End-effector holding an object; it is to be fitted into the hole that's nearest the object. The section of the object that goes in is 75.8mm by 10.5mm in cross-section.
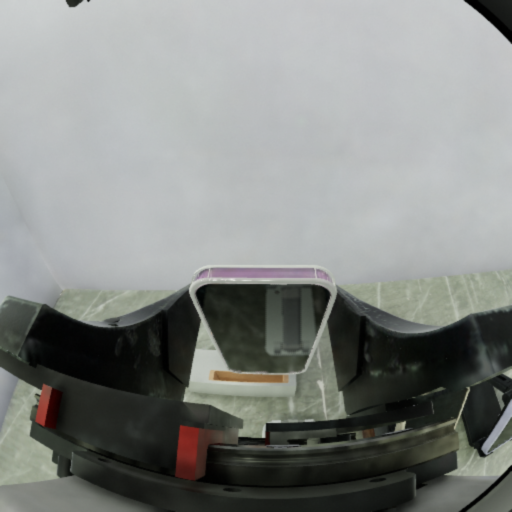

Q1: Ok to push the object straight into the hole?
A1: No. Swing the object's back end 6° away from the camera, pivoting on its lower end. Move the object 20.0 mm left and 7.4 mm away from the camera. Then slide it straight in.
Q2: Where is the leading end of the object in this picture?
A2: [266, 369]
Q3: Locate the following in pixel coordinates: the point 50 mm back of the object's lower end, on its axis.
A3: [265, 352]
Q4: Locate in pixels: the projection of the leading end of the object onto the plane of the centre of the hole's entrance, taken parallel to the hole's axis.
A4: [267, 379]
